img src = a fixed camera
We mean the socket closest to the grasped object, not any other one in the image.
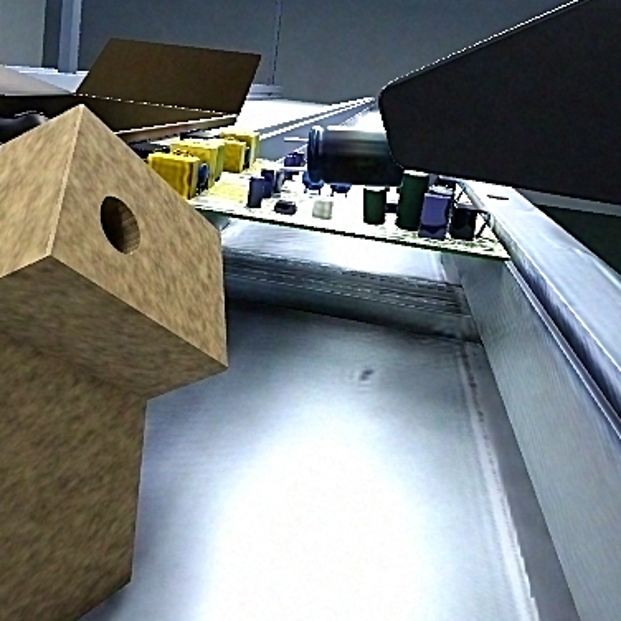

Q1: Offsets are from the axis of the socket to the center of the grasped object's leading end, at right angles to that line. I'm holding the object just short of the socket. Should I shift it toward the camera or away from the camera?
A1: I should shift it away from the camera.
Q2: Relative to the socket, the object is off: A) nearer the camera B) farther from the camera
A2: A
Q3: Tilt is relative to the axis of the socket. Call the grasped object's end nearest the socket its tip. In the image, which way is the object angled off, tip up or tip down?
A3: Tip up
